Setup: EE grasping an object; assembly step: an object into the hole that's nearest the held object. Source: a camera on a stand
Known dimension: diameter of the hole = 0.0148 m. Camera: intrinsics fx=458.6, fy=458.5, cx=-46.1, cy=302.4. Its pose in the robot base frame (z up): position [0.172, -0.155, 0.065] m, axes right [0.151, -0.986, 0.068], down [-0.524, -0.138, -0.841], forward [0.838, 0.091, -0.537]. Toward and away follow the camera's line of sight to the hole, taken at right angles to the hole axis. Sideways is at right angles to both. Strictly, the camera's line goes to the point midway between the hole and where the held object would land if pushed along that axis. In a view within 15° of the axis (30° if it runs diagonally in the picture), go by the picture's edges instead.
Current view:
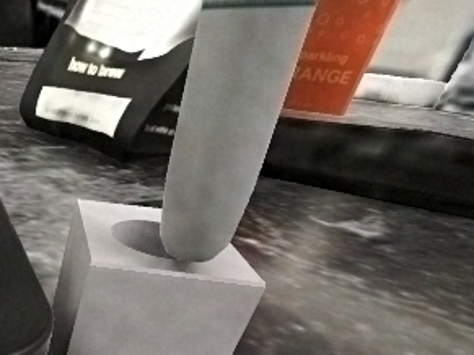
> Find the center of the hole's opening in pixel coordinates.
(158, 238)

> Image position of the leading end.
(188, 256)

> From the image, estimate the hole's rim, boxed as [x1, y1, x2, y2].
[110, 220, 209, 259]

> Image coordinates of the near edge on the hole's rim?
(150, 255)

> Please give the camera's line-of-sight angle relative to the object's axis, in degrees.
67

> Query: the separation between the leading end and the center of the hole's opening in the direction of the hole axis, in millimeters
1

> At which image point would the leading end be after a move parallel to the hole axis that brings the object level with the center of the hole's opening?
(185, 262)

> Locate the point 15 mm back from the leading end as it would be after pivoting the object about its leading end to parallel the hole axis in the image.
(229, 148)

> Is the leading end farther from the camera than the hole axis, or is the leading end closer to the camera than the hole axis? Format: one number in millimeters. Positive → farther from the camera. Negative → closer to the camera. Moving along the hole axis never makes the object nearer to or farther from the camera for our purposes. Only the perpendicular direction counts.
-7

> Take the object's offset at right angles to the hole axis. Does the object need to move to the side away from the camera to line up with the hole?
Yes

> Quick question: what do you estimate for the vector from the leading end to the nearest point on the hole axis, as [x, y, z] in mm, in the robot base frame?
[8.1, 2.1, 0.0]

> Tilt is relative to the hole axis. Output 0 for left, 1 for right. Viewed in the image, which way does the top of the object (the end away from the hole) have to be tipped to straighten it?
1

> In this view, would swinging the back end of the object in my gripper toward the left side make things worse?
Yes

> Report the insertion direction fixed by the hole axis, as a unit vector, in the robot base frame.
[0.00, 0.00, -1.00]
